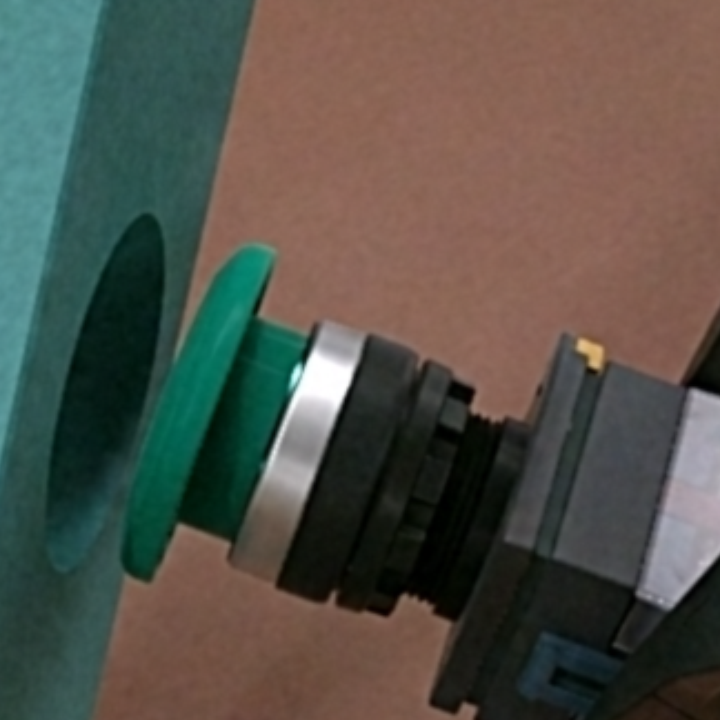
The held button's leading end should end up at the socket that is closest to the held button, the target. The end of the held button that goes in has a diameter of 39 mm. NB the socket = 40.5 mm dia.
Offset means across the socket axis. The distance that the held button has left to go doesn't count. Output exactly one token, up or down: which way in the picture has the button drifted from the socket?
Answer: up
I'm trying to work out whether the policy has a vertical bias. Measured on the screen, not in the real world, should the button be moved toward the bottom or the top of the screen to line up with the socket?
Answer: Bottom
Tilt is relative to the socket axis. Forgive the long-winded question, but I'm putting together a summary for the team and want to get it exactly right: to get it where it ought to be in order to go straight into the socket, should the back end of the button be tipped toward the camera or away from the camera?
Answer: Toward
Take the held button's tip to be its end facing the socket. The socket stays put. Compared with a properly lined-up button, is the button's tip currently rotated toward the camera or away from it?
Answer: The tip is rotated 10° toward the camera.
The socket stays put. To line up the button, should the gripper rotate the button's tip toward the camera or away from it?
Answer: Rotate the tip 10° away from the camera.
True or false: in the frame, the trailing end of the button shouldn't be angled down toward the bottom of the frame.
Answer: True
